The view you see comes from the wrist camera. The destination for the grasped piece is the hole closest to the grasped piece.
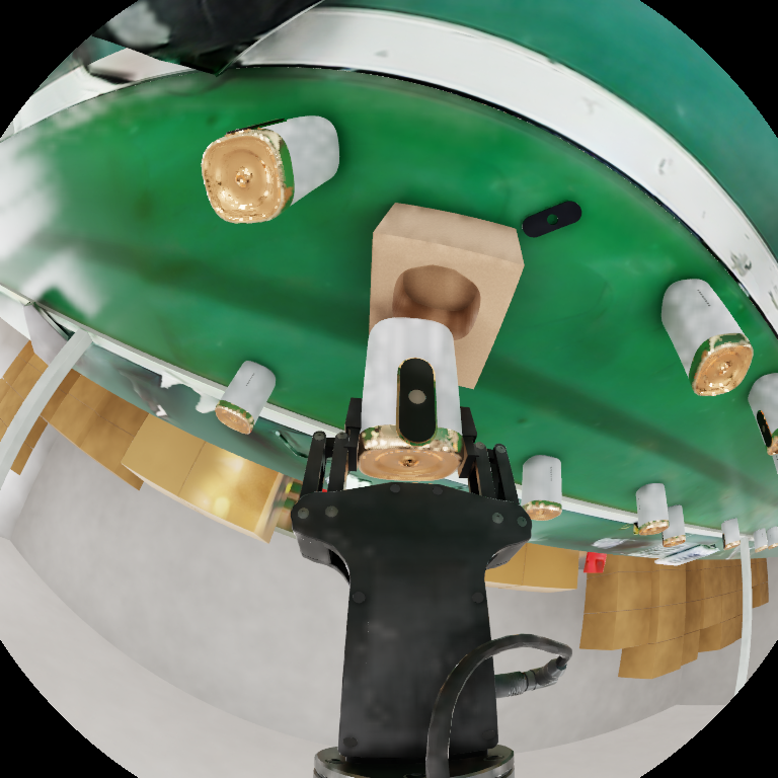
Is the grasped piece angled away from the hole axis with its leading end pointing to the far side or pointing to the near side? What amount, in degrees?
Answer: 4 degrees to the near side

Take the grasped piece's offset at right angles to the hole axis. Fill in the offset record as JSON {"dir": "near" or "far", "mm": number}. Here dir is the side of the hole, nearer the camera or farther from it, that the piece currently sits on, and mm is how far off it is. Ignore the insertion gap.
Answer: {"dir": "far", "mm": 18.1}

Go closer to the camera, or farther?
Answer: Closer.

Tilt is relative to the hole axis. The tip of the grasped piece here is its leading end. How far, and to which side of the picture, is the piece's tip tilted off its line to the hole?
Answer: 12° to the left

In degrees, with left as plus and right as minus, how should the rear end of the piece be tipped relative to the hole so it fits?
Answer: +12°

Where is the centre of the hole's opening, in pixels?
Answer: x=435, y=306

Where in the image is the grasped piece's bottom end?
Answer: x=409, y=345

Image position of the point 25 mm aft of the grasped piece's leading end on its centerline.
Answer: x=409, y=380

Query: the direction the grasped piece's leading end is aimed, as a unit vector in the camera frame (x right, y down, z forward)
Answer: [0.04, -0.84, 0.54]

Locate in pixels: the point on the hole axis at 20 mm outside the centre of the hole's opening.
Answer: x=430, y=327

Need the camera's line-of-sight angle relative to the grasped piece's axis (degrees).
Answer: 50

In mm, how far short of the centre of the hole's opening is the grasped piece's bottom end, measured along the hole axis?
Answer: 19.7 mm

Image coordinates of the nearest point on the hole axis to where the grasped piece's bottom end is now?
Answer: x=430, y=327

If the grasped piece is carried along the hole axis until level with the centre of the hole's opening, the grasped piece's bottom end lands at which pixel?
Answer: x=415, y=324

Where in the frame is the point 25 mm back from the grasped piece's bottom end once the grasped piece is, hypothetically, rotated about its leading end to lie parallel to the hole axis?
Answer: x=400, y=377
